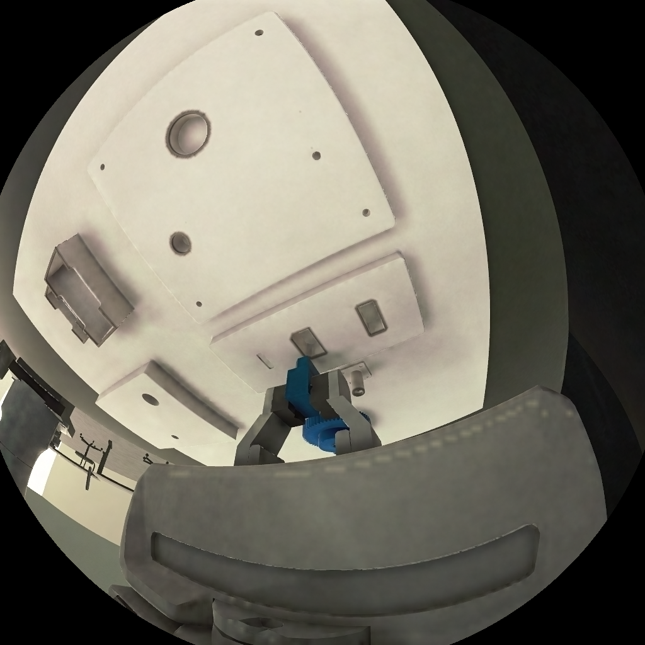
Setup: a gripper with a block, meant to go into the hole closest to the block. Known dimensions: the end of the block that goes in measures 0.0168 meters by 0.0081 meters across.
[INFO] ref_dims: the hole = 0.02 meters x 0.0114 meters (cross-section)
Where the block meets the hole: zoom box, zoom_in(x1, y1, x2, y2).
zoom_in(240, 300, 370, 430)
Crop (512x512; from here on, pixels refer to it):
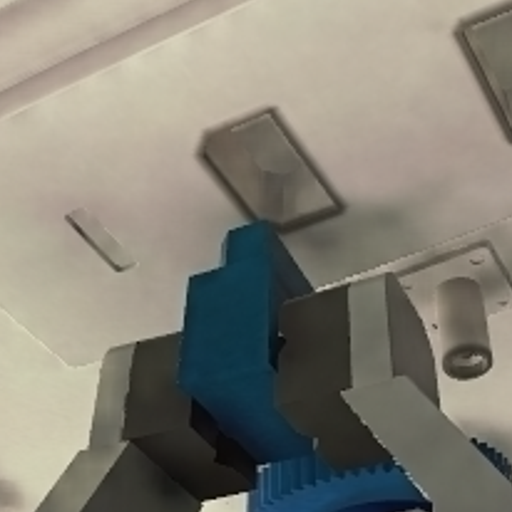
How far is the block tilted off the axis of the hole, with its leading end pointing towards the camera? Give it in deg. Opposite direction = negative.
0
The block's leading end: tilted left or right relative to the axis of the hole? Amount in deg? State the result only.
1 degree right
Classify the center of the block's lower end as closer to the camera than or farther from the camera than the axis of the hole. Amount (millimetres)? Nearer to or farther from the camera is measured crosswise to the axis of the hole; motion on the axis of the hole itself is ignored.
10.7 mm farther
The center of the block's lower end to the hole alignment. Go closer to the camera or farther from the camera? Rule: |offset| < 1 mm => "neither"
Closer
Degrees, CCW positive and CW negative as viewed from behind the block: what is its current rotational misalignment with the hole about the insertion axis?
-4°
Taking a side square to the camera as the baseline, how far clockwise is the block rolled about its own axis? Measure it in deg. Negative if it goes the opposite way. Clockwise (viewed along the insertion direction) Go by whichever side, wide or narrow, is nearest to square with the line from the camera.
-28
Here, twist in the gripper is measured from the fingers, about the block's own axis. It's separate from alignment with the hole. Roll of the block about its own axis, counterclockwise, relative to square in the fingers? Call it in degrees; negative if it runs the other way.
0
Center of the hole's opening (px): (267, 178)
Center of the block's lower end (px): (267, 264)
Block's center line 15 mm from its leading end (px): (263, 349)
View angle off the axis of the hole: 43 degrees
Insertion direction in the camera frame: [-0.03, -0.61, 0.79]
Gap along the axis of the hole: 6.5 mm
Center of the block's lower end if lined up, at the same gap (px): (266, 210)
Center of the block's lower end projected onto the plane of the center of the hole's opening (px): (267, 231)
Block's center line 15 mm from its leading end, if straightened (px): (265, 349)
